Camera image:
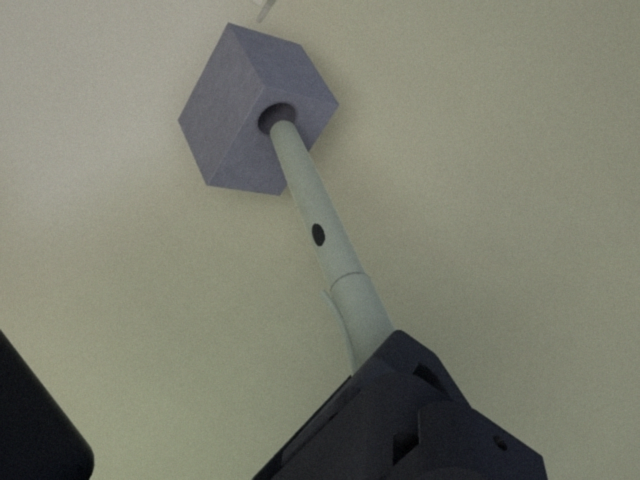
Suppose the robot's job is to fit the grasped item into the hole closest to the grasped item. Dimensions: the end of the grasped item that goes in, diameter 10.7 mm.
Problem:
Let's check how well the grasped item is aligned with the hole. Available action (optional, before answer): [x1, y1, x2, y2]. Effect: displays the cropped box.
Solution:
[220, 60, 360, 200]
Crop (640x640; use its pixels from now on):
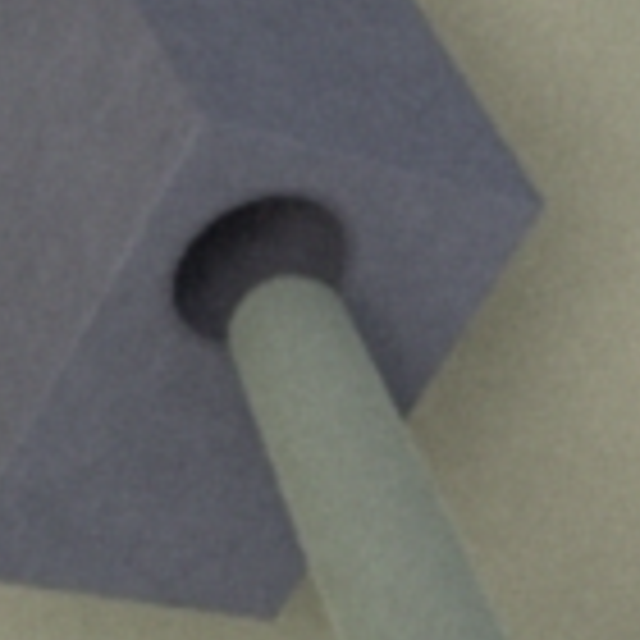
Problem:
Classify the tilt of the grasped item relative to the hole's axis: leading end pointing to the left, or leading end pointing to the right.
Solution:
right
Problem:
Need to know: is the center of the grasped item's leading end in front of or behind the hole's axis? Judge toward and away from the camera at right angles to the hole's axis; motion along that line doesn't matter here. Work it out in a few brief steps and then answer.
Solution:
Leading end at [281, 314], hole at [260, 270]
Gap along the axis ≈ 2.9 mm
Pushed straight in, it lands at [268, 292]
Its miss has a component of 22.8 px away from the viewer
Scale that way ≈ 8.53 px/mm
Offset = 22.8 / 8.53 = 2.7 mm
Answer: behind
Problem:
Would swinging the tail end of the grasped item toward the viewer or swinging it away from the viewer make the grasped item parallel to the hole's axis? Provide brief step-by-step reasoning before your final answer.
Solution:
If it were straight, the grasped item would be seen about 46° from end-on
It's seen about 37° from end-on
Its tail end leans 46 - 37 = 9° toward the viewer, so its leading end points away from the viewer
Answer: away
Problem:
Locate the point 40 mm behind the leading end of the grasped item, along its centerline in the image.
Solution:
[410, 616]
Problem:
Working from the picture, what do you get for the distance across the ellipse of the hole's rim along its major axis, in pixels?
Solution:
187 px
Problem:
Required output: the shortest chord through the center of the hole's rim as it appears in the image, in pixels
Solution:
132 px
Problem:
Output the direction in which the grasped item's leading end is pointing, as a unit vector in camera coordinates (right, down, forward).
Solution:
[-0.28, -0.67, 0.69]
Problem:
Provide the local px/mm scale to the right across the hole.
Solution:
12.1
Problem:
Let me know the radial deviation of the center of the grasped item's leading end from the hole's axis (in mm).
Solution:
2.7 mm
